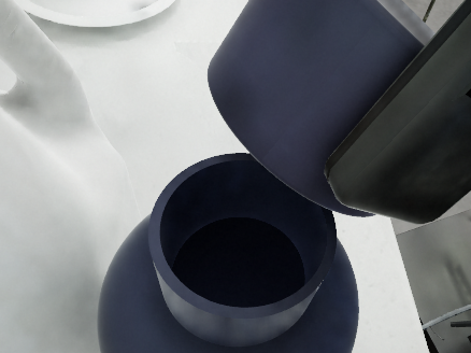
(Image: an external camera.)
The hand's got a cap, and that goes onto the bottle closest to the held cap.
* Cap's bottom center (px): (304, 132)
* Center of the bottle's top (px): (247, 226)
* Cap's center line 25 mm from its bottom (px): (395, 26)
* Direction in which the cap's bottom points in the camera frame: [-0.62, 0.63, 0.47]
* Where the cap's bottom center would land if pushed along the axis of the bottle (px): (293, 172)

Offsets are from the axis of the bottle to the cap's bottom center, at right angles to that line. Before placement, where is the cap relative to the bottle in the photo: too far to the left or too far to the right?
It's too far to the right.

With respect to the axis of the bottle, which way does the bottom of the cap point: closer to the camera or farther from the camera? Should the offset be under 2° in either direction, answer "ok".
Closer

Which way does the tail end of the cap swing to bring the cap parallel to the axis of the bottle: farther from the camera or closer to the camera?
Closer

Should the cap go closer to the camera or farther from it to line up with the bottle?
Closer
